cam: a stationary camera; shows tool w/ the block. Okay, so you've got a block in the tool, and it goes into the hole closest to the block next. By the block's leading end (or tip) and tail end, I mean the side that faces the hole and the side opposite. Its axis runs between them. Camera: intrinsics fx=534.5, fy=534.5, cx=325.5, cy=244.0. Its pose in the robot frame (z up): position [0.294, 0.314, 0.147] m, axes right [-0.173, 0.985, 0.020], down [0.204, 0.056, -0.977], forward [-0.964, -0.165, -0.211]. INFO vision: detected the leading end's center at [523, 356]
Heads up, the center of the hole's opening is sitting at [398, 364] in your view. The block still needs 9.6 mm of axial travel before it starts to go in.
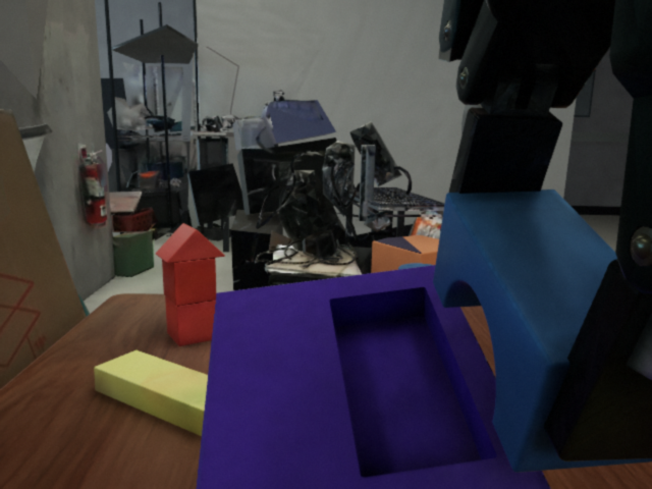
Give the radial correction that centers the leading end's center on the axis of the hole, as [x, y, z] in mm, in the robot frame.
[-3.9, -29.9, 0.5]
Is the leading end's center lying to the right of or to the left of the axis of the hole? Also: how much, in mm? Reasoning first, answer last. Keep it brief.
Leading end at [523, 356], hole at [398, 364]
Gap along the axis ≈ 9.6 mm
Pushed straight in, it lands at [518, 383]
Its miss has a component of 121.1 px right
Scale that way ≈ 4.02 px/mm
Offset = 121.1 / 4.02 = 30.1 mm
Answer: 30.1 mm right
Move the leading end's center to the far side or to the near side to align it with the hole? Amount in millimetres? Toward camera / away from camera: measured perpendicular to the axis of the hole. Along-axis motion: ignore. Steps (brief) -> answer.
Leading end at [523, 356], hole at [398, 364]
Gap along the axis ≈ 9.6 mm
Pushed straight in, it lands at [518, 383]
Its miss has a component of 3.4 px to the near side
Scale that way ≈ 2.89 px/mm
Offset = 3.4 / 2.89 = 1.2 mm
Answer: 1.2 mm to the far side
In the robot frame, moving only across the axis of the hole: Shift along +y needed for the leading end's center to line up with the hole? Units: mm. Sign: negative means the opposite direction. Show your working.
Move right ≈ -30.1 mm, along [0.09, 1.00, 0.00]
Move to the far side ≈ 1.2 mm, along [-0.92, 0.09, 0.37]
y: -30.1 × 1.0 + 1.2 × 0.09 = -30.0 mm
Answer: -30.0
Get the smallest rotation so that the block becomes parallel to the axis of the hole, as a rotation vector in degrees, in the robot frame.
[5, 1, -2]
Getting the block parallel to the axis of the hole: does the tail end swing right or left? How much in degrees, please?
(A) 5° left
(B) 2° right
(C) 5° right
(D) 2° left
A
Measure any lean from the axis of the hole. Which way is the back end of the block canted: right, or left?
It's canted right.
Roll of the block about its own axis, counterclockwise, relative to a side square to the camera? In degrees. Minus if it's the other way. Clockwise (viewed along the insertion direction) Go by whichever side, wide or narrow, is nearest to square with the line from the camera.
33
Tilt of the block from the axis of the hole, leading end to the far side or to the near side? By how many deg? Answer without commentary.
2° to the near side
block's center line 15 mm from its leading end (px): [537, 307]
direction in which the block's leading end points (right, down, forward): [-0.01, 0.84, 0.55]
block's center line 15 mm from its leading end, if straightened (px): [531, 308]
